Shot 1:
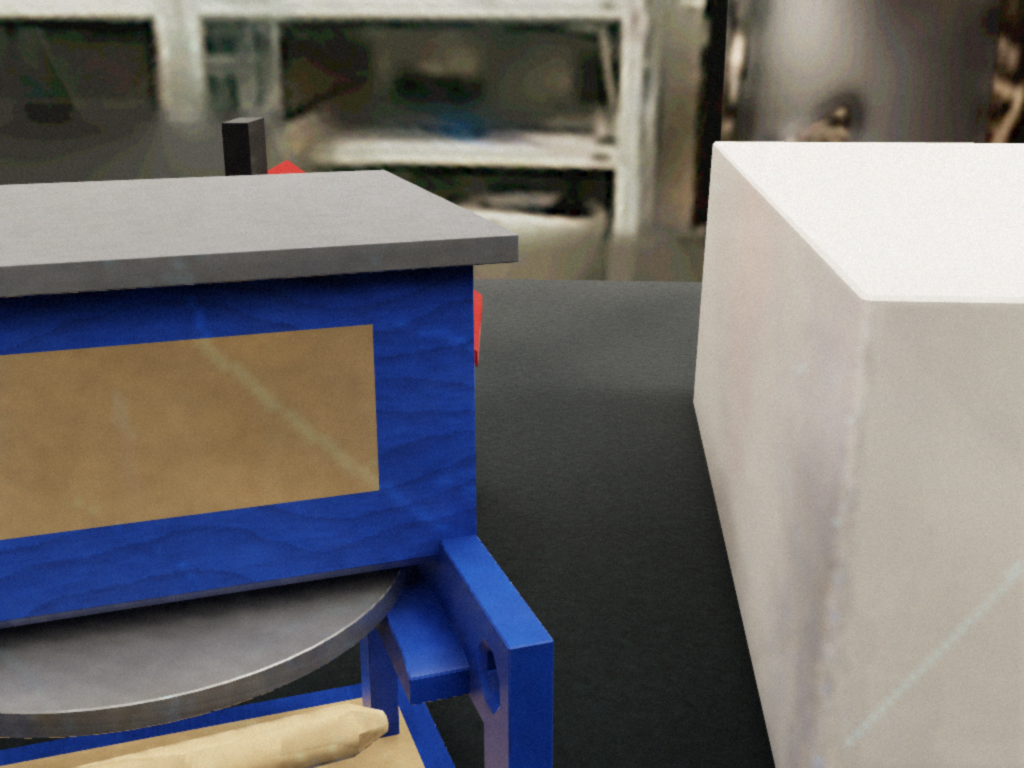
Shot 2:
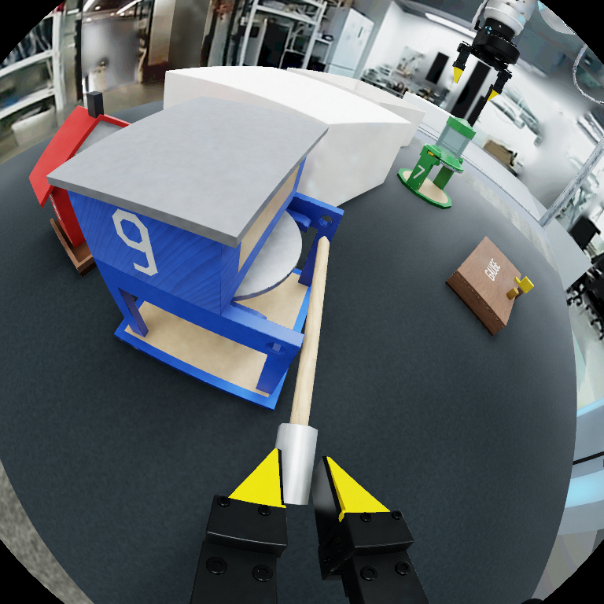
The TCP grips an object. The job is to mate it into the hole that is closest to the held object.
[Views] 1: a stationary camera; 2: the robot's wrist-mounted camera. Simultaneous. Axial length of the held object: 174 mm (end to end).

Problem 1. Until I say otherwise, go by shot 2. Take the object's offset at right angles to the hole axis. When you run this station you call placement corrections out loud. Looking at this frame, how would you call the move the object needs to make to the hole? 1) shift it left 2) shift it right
1
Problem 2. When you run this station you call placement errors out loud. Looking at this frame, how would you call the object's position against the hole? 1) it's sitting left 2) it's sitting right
2
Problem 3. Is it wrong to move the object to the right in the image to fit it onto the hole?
Yes
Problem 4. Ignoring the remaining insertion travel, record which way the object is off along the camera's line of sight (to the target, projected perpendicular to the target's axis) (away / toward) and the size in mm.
Away, 2 mm
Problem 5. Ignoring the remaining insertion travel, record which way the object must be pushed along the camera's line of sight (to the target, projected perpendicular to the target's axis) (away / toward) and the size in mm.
Toward, 2 mm
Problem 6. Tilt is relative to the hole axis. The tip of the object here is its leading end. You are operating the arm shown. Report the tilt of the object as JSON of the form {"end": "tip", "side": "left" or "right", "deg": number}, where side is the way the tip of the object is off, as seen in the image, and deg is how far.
{"end": "tip", "side": "left", "deg": 8}
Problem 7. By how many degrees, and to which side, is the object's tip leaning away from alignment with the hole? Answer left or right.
8 degrees, left
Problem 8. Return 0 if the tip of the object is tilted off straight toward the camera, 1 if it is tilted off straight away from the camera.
1
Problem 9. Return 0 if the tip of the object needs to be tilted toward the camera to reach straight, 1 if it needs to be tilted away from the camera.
0
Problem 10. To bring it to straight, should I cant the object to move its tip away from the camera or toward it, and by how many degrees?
Tip toward the camera, 3°
